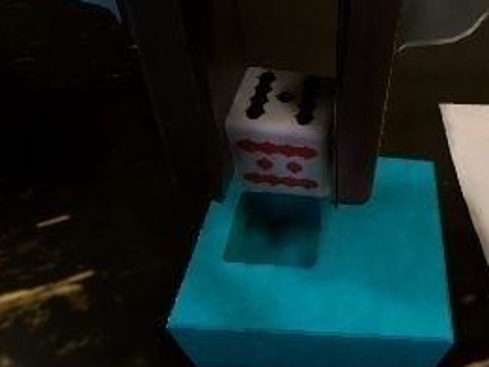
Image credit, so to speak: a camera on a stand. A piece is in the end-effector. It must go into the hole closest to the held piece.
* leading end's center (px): [290, 164]
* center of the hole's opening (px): [276, 226]
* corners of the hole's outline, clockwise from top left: [241, 190], [324, 197], [315, 268], [219, 261]
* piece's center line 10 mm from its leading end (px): [288, 124]
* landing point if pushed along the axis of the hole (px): [293, 203]
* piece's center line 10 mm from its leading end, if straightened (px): [287, 124]
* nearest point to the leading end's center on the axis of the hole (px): [271, 188]
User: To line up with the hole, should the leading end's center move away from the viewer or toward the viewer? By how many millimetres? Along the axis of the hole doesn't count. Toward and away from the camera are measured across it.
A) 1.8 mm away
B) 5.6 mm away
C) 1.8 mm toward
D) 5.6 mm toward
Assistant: D
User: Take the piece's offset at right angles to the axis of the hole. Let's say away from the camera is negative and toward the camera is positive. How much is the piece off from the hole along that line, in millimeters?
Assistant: -5.6 mm
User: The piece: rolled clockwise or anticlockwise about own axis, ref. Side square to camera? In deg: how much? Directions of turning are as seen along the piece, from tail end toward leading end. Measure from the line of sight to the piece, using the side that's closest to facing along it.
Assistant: 13° clockwise
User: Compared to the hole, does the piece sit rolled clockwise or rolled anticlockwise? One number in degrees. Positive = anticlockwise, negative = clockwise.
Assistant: -2
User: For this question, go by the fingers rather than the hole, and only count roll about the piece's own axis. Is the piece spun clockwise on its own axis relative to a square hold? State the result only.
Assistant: yes
